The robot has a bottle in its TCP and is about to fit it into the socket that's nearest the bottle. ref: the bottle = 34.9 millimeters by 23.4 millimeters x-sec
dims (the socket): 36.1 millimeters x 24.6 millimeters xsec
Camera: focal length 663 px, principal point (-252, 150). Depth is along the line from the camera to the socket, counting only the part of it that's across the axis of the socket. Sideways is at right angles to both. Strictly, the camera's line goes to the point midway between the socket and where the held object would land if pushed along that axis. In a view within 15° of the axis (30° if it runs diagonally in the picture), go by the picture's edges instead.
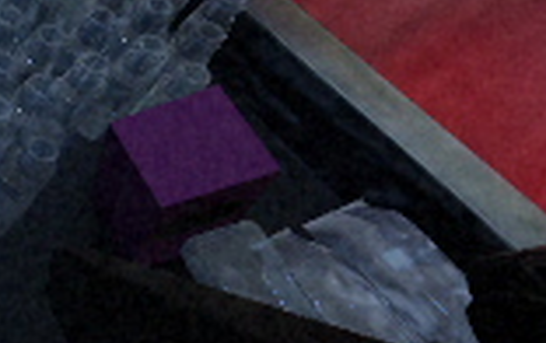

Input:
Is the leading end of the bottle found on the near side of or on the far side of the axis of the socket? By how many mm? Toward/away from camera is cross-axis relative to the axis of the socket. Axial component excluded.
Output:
Can't tell exactly from this view: somewhere between 15.0 mm to the near side and 14.0 mm to the far side. I'd look again from closer, or from another side.

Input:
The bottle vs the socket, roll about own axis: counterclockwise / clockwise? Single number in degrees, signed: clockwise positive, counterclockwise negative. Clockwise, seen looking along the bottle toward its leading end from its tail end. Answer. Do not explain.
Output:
-1

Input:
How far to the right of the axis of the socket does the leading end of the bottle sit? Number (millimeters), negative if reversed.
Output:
2.1

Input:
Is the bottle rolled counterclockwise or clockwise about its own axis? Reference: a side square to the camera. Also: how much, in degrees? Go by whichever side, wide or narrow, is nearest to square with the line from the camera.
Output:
Clockwise, 20 degrees
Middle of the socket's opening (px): (199, 219)
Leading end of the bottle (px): (214, 234)
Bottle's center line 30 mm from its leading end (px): (250, 289)
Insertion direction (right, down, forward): [-0.21, -0.83, 0.52]
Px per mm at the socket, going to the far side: 0.5
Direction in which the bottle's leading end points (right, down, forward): [-0.20, -0.83, 0.53]
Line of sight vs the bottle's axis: 77 degrees
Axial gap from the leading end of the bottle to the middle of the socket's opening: 10.5 mm
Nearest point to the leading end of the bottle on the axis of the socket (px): (211, 237)
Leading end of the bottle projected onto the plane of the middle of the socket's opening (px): (203, 216)
